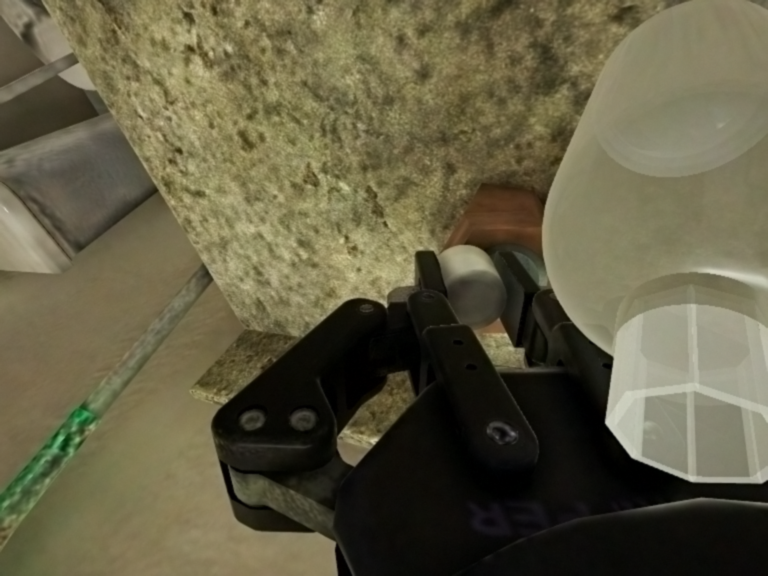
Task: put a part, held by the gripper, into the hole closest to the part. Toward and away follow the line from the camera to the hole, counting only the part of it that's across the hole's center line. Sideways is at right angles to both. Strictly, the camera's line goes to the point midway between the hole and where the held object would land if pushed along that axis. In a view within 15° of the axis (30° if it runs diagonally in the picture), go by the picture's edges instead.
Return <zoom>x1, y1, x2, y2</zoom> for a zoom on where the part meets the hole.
<zoom>320, 90, 620, 390</zoom>
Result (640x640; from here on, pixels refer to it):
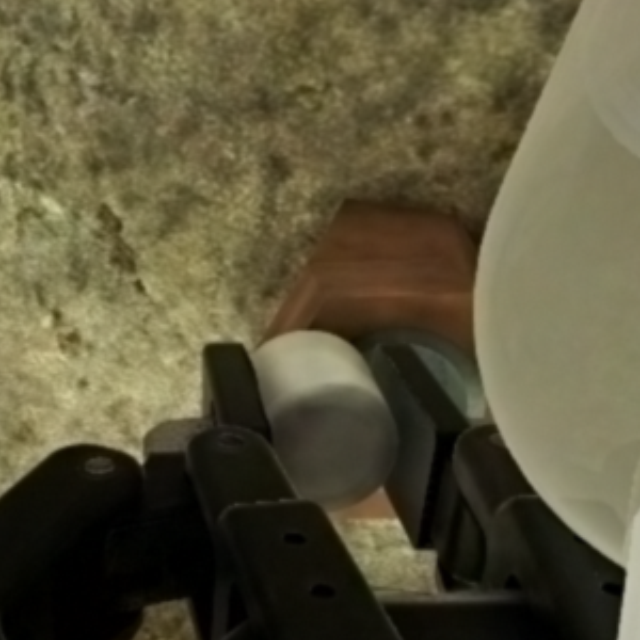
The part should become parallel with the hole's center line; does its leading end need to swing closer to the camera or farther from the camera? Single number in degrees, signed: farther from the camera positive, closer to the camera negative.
4
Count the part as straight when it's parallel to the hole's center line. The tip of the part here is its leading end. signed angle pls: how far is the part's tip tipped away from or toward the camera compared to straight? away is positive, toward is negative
-4°
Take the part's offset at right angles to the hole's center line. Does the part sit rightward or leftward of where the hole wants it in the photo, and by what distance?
Leftward, 14.3 mm
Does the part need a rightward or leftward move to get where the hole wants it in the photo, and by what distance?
Rightward, 14.3 mm
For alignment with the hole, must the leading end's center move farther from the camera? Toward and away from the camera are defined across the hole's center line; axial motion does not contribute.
yes
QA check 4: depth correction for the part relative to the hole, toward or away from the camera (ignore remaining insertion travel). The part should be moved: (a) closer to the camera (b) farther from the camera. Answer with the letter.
b
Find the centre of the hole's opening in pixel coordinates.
(392, 413)
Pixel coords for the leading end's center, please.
(302, 394)
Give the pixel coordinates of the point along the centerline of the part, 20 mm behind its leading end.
(319, 443)
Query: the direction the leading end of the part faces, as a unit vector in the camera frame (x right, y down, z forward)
[0.01, -0.46, 0.89]
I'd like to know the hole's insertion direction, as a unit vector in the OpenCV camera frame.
[0.04, -0.40, 0.91]
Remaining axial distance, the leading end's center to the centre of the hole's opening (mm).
9.0 mm
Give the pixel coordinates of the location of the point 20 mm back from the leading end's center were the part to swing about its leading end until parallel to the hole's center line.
(317, 437)
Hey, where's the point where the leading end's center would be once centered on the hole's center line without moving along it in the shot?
(403, 431)
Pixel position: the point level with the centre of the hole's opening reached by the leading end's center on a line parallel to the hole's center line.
(296, 377)
